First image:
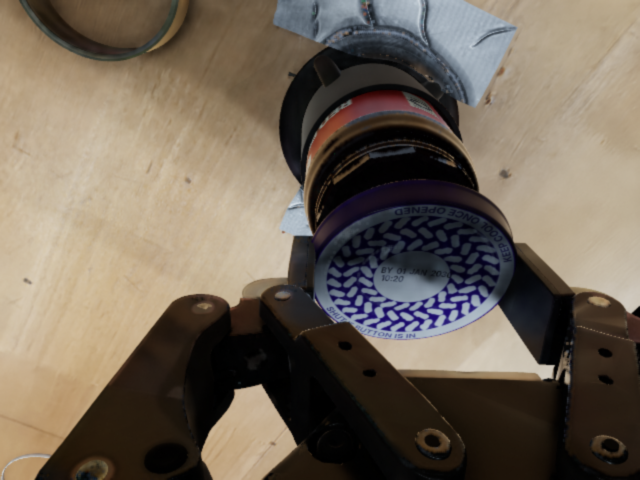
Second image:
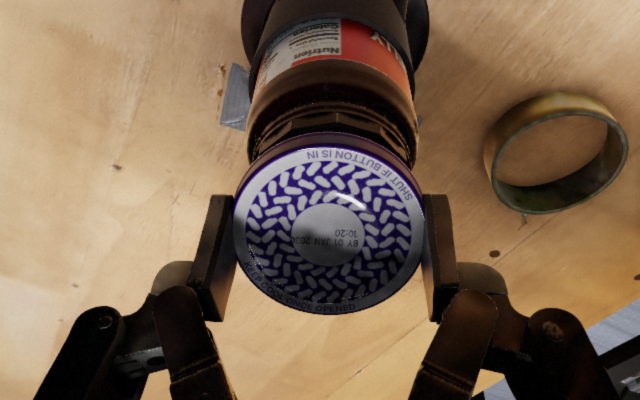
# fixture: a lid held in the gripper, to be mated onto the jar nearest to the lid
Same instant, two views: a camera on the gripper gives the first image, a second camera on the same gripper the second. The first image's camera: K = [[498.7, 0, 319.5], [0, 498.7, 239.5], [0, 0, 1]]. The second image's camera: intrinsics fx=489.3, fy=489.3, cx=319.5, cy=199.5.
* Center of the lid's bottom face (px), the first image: (408, 259)
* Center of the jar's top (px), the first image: (399, 231)
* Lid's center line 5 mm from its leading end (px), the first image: (410, 270)
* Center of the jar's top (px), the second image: (330, 189)
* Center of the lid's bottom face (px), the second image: (328, 223)
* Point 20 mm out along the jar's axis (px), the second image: (330, 228)
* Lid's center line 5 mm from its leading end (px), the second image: (328, 230)
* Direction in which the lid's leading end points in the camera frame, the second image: [0.04, -0.45, 0.89]
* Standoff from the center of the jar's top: 18.3 mm
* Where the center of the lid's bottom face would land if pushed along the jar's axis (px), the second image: (329, 188)
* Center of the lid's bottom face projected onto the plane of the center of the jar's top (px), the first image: (400, 233)
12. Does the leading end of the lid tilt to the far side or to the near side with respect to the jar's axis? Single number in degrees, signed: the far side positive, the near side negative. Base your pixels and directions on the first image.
-15
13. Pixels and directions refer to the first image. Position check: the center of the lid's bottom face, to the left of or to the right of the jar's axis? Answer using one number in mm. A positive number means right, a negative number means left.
0.3
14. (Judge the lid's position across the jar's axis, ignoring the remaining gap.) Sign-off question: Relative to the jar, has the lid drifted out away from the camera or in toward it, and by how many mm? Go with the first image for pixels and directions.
Out away from the camera, 1.0 mm
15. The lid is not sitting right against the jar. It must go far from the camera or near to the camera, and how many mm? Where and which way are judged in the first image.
Near to the camera, by 1.0 mm.
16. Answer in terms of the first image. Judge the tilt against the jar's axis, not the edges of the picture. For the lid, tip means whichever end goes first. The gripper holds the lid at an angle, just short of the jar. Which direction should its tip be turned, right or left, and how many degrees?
Left, 5 degrees
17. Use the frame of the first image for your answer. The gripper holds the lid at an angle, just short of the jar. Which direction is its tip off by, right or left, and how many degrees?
Right, 5 degrees
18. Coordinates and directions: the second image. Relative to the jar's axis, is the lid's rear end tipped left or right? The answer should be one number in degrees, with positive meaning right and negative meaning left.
-1
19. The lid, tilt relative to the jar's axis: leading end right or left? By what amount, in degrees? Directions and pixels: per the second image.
1 degree right
